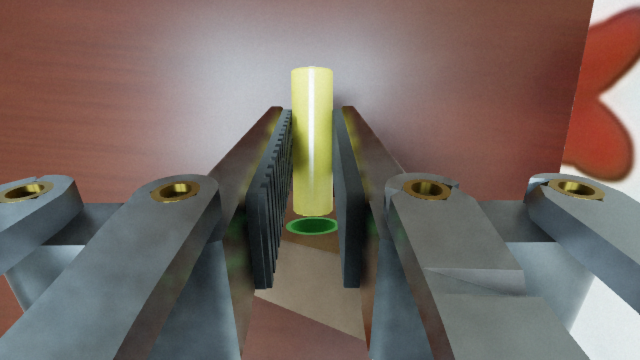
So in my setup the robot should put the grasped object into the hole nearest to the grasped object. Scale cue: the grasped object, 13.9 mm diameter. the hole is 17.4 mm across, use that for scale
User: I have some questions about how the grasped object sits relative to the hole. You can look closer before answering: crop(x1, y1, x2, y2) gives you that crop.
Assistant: crop(190, 70, 410, 290)
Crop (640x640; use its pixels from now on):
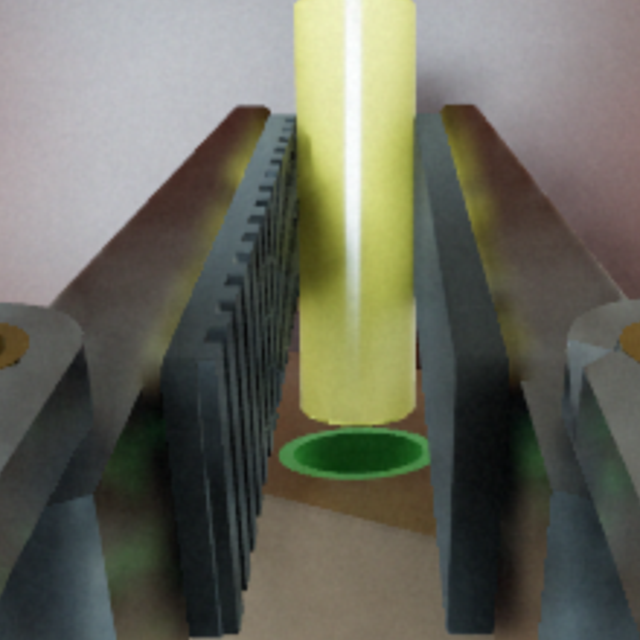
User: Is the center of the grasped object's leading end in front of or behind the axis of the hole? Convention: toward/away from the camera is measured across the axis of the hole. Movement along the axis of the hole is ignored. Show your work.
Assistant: Leading end at (358, 421), hole at (358, 451)
Gap along the axis ≈ 6.9 mm
Pushed straight in, it lands at (359, 475)
Its miss has a component of 23.7 px toward the viewer
Scale that way ≈ 2.54 px/mm
Offset = 23.7 / 2.54 = 9.3 mm
=> In front
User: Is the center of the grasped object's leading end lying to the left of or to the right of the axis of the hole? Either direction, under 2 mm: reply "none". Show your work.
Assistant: Leading end at (358, 421), hole at (358, 451)
Gap along the axis ≈ 6.9 mm
Pushed straight in, it lands at (359, 475)
Its miss has a component of 0.5 px to the right
Scale that way ≈ 7.72 px/mm
Offset = 0.5 / 7.72 = 0.1 mm
=> none
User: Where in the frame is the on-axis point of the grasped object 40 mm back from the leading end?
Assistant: (355, 89)
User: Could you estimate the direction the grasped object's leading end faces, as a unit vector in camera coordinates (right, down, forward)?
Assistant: [0.00, 0.98, 0.17]
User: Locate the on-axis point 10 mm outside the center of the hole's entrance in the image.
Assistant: (356, 379)
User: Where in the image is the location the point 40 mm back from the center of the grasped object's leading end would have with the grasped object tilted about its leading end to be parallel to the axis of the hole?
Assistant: (349, 88)
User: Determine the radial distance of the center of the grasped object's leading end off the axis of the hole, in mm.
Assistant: 9.3 mm
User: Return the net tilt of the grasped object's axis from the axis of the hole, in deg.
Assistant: 1°
